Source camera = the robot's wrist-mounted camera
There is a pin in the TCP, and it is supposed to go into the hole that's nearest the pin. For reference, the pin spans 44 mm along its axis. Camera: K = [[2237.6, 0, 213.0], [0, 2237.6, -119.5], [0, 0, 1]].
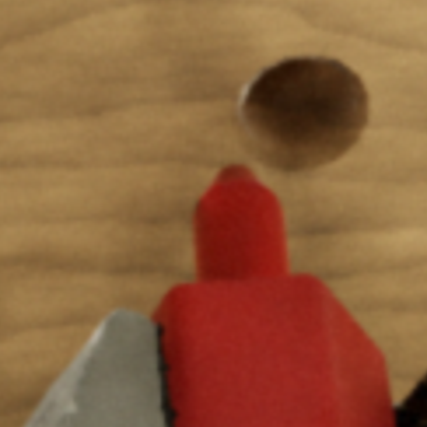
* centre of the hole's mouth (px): (301, 114)
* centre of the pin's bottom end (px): (235, 179)
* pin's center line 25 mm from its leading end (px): (252, 395)
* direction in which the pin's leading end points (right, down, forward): [-0.04, -0.47, 0.88]
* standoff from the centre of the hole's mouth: 3.9 mm
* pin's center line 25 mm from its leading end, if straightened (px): (287, 392)
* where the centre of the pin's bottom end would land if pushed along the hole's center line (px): (228, 151)
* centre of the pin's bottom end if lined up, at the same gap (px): (309, 141)
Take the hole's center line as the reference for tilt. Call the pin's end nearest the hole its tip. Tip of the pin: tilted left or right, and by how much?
Right by 5°
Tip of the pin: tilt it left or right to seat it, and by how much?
Left by 5°
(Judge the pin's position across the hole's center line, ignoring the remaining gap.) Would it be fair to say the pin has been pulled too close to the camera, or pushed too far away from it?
pushed
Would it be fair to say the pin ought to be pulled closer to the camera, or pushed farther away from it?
pulled
